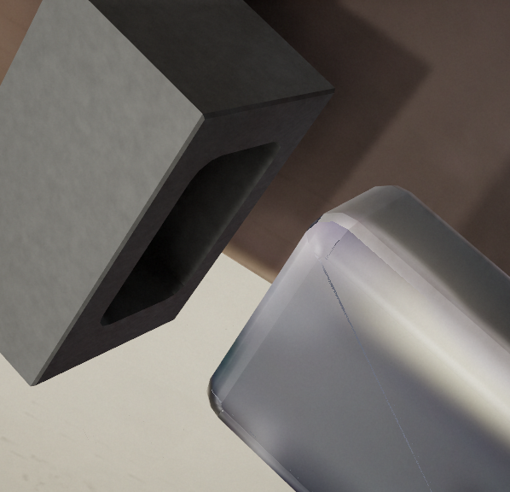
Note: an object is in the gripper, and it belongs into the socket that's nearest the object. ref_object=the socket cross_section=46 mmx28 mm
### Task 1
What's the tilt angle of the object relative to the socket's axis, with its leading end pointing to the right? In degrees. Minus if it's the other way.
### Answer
-3

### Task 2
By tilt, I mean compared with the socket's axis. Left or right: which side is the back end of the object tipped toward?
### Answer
Right

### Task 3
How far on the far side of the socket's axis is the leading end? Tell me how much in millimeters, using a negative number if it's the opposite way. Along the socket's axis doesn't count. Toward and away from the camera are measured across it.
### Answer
-29.0

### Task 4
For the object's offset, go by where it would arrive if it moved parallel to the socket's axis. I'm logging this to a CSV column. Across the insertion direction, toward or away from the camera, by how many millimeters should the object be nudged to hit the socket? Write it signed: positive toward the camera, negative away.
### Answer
-29.0

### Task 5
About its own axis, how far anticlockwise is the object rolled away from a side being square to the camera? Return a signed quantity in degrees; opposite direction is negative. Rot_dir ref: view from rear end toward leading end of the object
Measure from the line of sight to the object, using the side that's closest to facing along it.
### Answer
36

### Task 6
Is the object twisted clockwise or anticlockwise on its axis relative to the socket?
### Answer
Anticlockwise

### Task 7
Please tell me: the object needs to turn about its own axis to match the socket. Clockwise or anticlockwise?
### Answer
Clockwise

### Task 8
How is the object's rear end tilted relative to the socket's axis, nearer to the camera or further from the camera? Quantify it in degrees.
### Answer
0°
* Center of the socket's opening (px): (190, 234)
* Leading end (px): (289, 284)
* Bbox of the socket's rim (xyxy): [91, 137, 288, 332]
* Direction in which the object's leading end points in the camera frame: [-0.74, -0.65, 0.17]
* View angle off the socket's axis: 72°
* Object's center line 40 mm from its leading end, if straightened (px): (465, 463)
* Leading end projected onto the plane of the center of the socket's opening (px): (178, 171)
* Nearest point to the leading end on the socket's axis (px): (285, 332)
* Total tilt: 3°
